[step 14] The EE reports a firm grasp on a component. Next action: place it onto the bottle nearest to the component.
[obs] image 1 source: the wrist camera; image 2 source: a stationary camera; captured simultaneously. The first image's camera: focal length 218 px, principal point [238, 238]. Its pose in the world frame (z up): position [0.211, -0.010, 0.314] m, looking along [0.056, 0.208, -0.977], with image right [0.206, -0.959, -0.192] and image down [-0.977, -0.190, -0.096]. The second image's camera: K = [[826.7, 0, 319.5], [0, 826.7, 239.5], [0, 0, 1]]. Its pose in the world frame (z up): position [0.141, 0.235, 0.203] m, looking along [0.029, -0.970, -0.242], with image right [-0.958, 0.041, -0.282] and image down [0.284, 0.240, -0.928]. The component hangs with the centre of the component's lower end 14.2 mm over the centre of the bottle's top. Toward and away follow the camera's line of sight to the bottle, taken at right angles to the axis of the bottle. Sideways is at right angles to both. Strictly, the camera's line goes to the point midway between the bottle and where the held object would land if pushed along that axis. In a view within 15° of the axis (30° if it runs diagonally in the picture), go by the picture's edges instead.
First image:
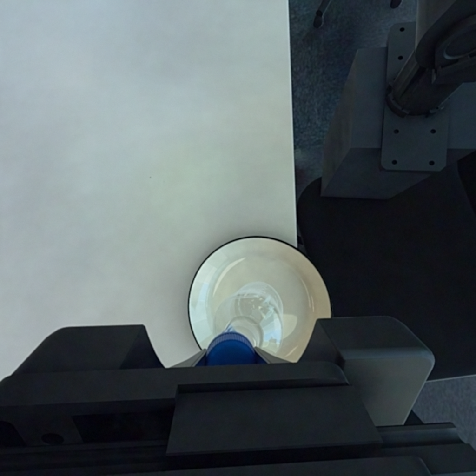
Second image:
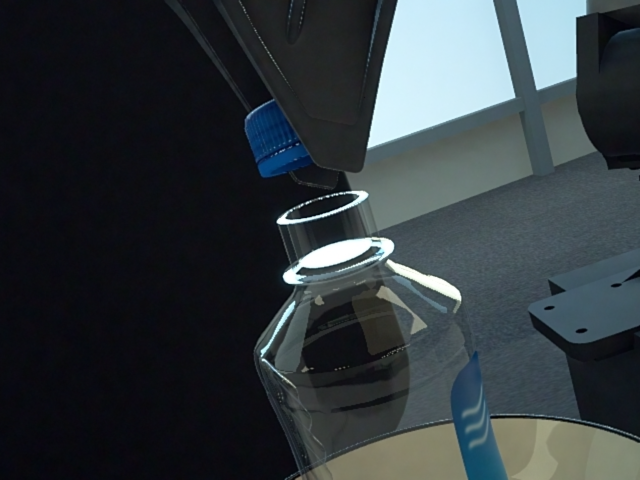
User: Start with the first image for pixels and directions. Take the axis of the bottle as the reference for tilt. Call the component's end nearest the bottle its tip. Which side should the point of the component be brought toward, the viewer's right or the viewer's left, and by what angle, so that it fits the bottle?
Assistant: The viewer's right, 12°
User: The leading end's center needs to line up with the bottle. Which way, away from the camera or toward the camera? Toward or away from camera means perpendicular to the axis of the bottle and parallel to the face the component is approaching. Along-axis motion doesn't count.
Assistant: Toward
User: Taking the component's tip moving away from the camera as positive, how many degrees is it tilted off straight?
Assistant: 8°
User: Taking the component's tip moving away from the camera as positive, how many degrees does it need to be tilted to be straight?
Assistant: -8°
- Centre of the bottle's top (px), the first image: [238, 345]
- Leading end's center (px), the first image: [230, 356]
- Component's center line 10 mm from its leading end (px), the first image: [230, 363]
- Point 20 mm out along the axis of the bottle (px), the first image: [232, 357]
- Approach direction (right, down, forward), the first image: [0.19, 0.10, 0.98]
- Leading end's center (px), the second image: [316, 156]
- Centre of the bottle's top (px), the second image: [321, 206]
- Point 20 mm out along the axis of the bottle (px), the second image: [301, 138]
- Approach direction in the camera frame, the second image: [0.28, 0.93, 0.24]
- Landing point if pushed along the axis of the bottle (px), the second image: [330, 205]
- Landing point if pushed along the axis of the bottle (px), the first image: [234, 347]
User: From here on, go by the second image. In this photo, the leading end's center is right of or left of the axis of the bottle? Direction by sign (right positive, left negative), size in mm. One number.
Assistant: 3
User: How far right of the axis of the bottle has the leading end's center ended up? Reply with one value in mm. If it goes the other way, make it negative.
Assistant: 3
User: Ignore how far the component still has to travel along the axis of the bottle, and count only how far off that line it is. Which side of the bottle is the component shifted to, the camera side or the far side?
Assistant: The camera side, 2 mm.
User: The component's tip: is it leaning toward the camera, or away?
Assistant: toward
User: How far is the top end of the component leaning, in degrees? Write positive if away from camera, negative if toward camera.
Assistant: +14°
